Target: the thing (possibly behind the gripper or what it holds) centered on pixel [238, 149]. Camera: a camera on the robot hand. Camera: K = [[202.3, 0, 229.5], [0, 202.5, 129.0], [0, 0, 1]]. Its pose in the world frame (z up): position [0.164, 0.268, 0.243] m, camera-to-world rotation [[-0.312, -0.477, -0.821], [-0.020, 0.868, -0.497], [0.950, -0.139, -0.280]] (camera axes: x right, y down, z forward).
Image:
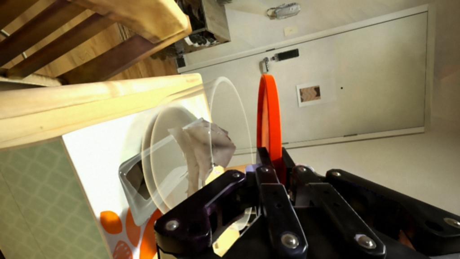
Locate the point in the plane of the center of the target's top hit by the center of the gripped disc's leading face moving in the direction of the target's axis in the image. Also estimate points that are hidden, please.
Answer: [243, 149]

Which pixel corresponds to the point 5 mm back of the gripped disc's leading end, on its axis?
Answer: [265, 147]

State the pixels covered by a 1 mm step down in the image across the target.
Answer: 1.0

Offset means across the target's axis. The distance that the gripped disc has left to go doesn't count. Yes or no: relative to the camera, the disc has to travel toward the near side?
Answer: Yes

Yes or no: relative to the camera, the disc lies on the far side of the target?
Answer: Yes

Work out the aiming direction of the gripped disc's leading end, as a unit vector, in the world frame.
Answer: [0.25, -0.02, -0.97]

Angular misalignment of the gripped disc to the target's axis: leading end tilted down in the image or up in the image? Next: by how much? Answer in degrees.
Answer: up, 7°

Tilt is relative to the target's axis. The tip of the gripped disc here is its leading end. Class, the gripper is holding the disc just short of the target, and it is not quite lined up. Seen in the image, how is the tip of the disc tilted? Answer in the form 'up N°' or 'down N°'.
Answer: up 7°

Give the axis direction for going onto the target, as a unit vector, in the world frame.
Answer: [0.00, 0.00, -1.00]

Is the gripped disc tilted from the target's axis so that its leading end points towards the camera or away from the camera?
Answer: towards

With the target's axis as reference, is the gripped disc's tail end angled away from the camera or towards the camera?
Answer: away

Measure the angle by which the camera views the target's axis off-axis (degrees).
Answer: 75°

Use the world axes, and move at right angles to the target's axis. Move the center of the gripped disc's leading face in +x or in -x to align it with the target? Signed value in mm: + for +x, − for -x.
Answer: 20.5

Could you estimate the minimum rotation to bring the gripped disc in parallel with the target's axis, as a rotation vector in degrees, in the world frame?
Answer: [1, 15, 0]

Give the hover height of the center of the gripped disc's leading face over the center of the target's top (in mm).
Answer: 20.2 mm

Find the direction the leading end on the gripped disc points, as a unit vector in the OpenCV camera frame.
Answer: [-1.00, 0.00, 0.07]

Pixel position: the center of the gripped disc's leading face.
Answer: [260, 147]

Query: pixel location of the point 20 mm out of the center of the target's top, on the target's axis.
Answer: [257, 147]

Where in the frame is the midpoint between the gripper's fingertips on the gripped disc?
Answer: [269, 157]

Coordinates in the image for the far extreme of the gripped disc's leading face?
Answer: [256, 146]
